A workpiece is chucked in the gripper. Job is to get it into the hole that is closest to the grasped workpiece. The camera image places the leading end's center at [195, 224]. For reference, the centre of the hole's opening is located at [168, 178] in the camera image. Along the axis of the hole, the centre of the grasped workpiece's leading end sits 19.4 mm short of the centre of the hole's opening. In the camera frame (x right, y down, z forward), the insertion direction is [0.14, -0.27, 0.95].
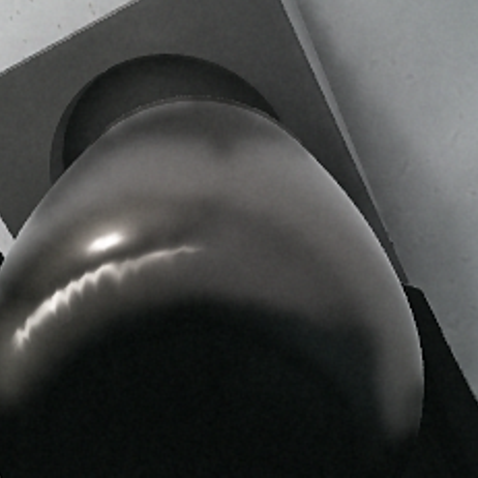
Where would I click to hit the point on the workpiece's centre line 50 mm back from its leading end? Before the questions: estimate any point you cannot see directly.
[194, 347]
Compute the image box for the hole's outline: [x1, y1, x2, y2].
[49, 54, 295, 289]
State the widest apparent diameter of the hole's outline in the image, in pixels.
248 px
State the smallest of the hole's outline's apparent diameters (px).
231 px
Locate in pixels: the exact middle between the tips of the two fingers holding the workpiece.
[195, 283]
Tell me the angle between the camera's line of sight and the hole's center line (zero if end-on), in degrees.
21°
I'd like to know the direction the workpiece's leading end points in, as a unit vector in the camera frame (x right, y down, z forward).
[0.04, -0.30, 0.95]
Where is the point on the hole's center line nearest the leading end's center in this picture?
[158, 203]
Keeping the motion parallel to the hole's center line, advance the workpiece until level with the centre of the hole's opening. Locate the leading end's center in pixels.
[202, 198]
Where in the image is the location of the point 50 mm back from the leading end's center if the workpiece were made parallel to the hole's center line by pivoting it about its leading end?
[167, 340]
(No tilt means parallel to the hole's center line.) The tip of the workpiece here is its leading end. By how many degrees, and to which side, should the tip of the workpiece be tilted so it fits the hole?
6° to the right
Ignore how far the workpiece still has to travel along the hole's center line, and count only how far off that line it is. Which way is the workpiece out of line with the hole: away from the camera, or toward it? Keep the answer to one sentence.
It is out of line away from the camera.
